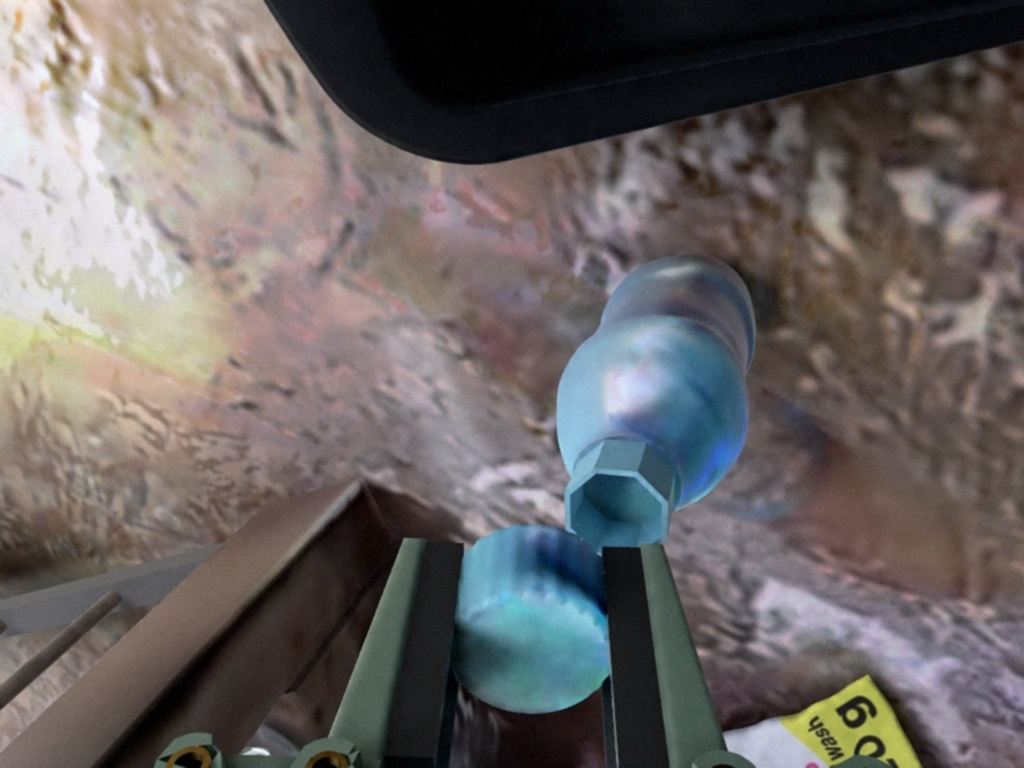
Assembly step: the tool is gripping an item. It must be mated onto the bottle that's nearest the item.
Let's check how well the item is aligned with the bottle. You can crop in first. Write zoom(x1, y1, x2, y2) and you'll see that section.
zoom(380, 430, 700, 750)
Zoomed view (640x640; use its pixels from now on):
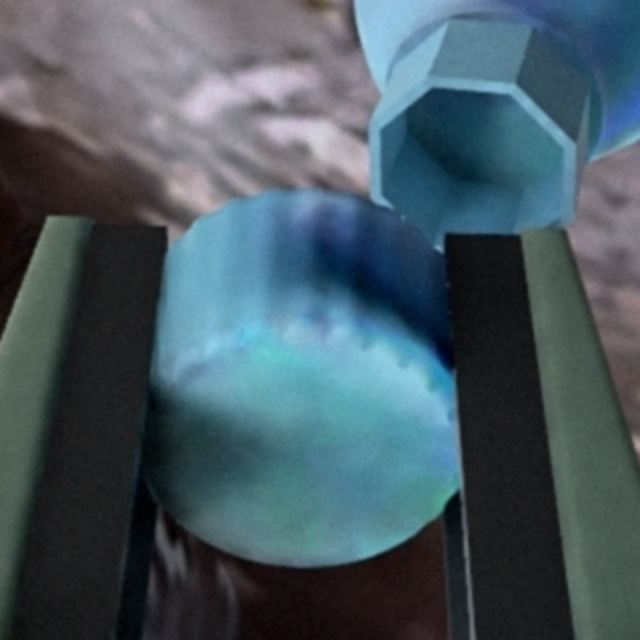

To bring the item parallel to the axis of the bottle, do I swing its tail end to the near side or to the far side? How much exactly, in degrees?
3° to the near side

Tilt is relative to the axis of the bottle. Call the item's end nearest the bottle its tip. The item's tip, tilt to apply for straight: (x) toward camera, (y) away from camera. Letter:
y

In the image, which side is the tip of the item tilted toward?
Left

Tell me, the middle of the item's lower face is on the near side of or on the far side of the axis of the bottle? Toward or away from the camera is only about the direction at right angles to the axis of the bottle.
Near side

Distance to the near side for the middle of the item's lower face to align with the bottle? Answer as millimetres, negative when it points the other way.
-0.7
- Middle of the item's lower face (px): [305, 310]
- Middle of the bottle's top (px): [470, 172]
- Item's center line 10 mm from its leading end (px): [303, 381]
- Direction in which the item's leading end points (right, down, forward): [0.04, -0.48, 0.88]
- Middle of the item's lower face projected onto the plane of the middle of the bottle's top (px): [382, 132]
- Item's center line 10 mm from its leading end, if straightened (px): [279, 370]
